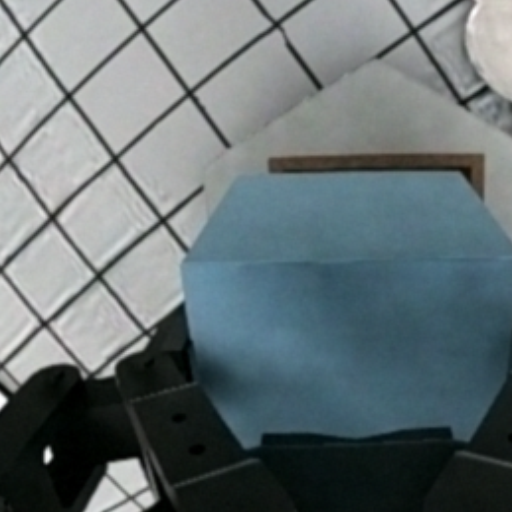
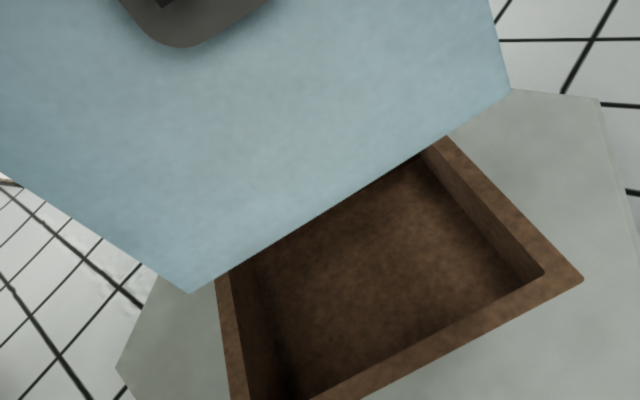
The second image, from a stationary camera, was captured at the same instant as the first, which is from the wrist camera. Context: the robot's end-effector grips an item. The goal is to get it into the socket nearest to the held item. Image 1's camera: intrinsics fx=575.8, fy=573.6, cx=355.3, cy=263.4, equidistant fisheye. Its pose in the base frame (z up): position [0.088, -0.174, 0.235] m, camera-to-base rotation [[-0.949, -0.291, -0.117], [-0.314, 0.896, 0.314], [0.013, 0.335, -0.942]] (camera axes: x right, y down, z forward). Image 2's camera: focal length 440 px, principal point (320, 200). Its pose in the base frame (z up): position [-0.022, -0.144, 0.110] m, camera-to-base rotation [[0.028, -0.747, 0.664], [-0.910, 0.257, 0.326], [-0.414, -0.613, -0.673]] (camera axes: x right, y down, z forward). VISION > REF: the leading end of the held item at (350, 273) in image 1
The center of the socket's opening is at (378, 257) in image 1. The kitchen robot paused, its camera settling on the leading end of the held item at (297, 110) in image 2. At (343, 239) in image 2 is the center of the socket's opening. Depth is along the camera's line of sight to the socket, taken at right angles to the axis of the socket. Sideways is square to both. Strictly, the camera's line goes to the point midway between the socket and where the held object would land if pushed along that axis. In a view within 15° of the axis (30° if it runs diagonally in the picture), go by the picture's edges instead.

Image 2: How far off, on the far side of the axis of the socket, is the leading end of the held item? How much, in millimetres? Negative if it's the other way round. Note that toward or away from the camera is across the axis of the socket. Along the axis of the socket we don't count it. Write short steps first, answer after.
Image 2: leading end at (297, 110), socket at (343, 239)
Image 1: leading end at (350, 273), socket at (378, 257)
Let g be the gap along the axis, d the offset away from image 2's camera, and s the offset to the right in image 2
s ≈ 8.2 mm
In image 2 it looks 32.1 mm out along the axis: 0.67 g + 0.74 d - 0.04 s = 32.1
In image 1 it looks -10.1 mm across the axis (right is positive): -1.0 d + 0.06 s = -10.1
Solving: g = 36.7 mm, d = 10.6 mm
Answer: 10.6

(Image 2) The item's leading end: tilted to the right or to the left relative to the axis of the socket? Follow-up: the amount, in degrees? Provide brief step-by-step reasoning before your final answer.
Leading end at (297, 110)
20 mm back along its center line: (250, 44)
If it were straight, that would be at (256, 40)
The difference has a component of 6.9 px to the left
At about 4.67 px/mm, that's 6.9 / 4.67 = 1.5 mm
Its rear end leans asin(1.5 / 20) = 4° that way, so its leading end points to the right
Answer: 4 deg right

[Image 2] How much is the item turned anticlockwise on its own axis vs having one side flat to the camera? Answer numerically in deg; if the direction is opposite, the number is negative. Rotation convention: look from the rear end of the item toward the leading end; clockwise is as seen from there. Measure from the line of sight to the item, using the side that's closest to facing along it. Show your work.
Across its leading end, its midline runs from (182, 187) to (424, 25)
Square to the camera, that would run from (183, 195) to (418, 21)
So it's rolled about 5° clockwise
Answer: -5

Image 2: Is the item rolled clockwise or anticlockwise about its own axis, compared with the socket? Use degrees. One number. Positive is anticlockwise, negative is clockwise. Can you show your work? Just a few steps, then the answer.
Across its leading end, its midline runs from (182, 187) to (424, 25)
Matched to the socket, that would run from (183, 188) to (423, 25)
So it's rolled about 1° clockwise
Answer: -1
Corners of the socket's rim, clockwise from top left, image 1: (280, 170), (472, 166), (465, 336), (292, 341)
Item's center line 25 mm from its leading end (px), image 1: (351, 308)
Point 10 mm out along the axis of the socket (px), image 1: (379, 266)
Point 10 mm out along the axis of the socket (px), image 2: (329, 218)
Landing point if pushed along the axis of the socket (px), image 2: (352, 201)
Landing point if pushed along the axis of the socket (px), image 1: (350, 241)
